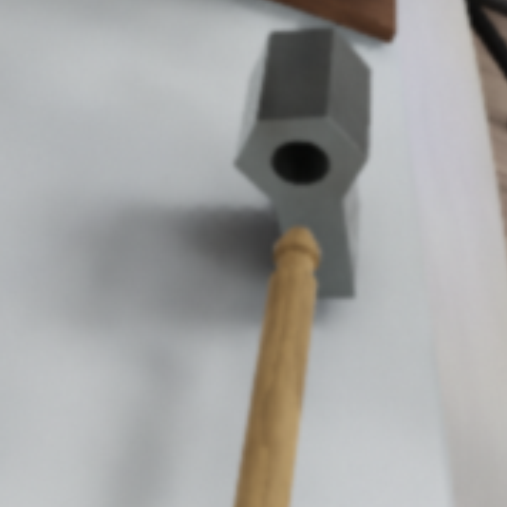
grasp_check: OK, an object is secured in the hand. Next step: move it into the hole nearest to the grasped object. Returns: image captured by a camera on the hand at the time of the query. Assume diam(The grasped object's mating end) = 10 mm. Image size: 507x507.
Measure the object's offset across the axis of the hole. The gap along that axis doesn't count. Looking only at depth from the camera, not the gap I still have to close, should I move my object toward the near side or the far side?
Toward the near side.
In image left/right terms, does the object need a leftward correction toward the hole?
Yes
